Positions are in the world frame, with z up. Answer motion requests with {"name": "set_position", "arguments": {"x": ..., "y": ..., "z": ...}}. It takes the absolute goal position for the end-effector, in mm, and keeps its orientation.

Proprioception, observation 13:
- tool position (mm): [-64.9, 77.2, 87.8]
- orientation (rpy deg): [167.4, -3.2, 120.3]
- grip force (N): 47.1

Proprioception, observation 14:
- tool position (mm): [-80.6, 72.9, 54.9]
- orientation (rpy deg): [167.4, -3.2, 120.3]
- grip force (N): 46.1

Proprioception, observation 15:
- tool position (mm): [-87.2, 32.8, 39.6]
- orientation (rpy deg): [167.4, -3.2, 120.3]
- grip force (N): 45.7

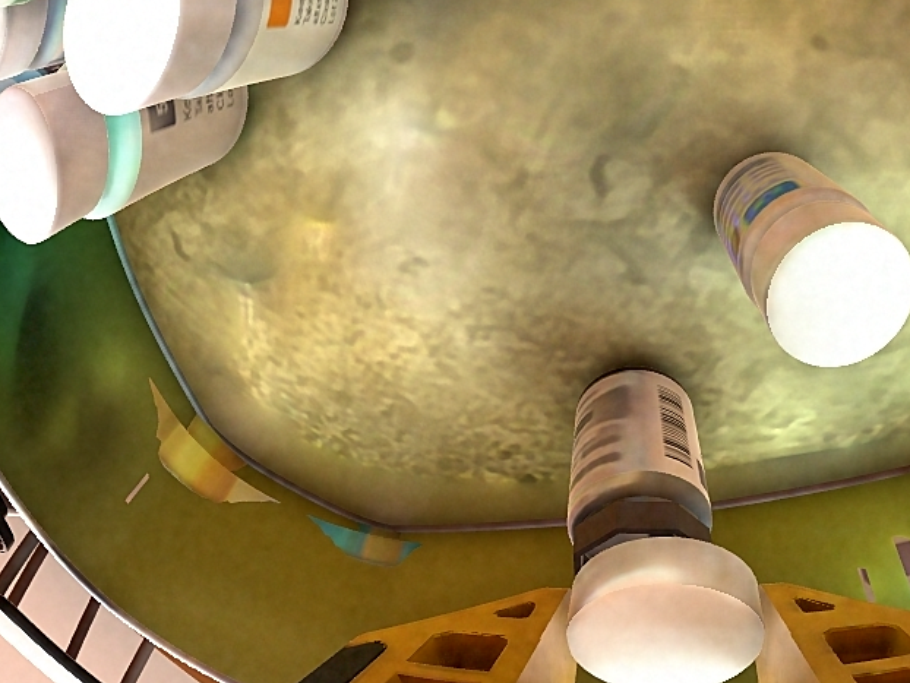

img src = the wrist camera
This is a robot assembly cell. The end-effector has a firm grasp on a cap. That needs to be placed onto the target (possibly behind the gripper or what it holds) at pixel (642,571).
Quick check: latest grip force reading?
45.7 N

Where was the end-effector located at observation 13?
[-64.9, 77.2, 87.8]

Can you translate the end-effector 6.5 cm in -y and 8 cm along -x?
{"name": "set_position", "arguments": {"x": -167.2, "y": -32.2, "z": 39.6}}

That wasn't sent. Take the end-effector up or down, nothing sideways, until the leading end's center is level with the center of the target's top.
{"name": "set_position", "arguments": {"x": -87.2, "y": 32.8, "z": 31.7}}
